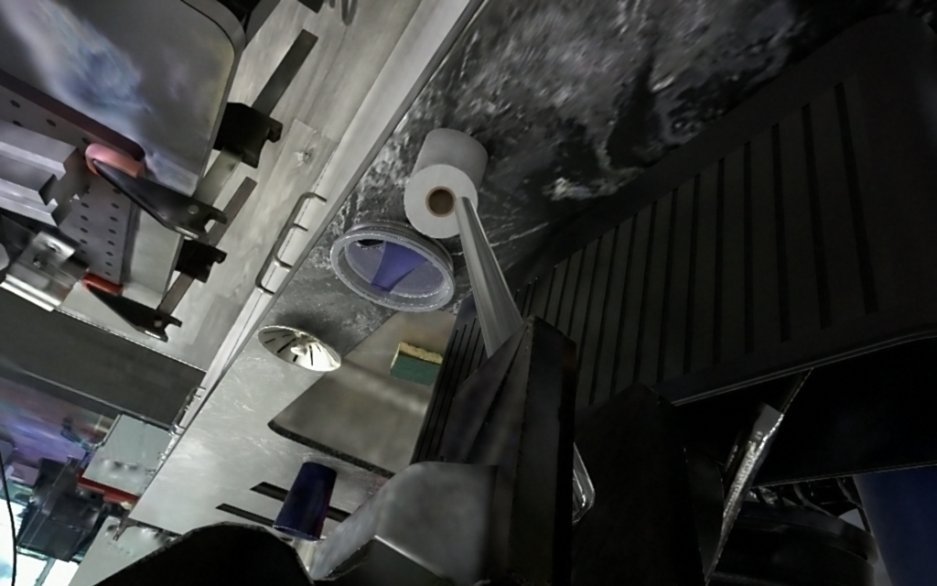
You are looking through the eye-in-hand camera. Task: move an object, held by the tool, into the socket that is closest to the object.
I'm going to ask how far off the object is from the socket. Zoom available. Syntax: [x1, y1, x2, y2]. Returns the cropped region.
[410, 150, 540, 280]
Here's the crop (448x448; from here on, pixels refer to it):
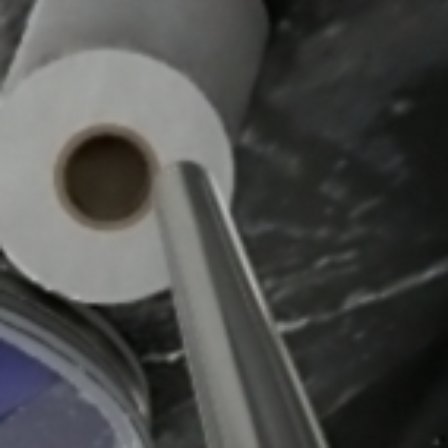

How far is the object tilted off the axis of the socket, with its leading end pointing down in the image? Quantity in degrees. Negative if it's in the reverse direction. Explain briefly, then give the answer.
Leading end at [184, 194]
50 mm back along its center line: [208, 268]
If it were straight, that would be at [209, 255]
The difference has a component of 13.7 px down in the image
At about 8.7 px/mm, that's 13.7 / 8.7 = 1.6 mm
Its back end leans asin(1.6 / 50) = 2° that way, so its leading end points up in the image
=> -2

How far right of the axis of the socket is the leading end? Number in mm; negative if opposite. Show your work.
Leading end at [184, 194], socket at [107, 178]
Gap along the axis ≈ 8.8 mm
Pushed straight in, it lands at [180, 185]
Its miss has a component of 72.9 px right
Scale that way ≈ 7.08 px/mm
Offset = 72.9 / 7.08 = 10.3 mm
=> 10.3

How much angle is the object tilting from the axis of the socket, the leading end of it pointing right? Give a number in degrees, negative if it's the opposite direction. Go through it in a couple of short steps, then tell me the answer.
Leading end at [184, 194]
50 mm back along its center line: [208, 268]
If it were straight, that would be at [209, 255]
The difference has a component of 1.1 px left
At about 8.75 px/mm, that's 1.1 / 8.75 = 0.1 mm
Its back end leans asin(0.1 / 50) = 0° that way
=> 0

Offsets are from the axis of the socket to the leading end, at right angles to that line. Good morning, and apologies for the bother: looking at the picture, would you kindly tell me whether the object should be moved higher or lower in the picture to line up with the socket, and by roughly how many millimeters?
Higher, by 1.1 mm

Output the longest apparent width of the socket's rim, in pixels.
89 px

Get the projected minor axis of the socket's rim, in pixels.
87 px

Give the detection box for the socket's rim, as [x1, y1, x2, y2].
[63, 133, 151, 221]

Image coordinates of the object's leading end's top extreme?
[184, 160]

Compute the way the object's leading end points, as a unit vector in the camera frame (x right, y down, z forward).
[-0.06, -0.31, 0.95]

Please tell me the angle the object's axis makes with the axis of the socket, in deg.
2°
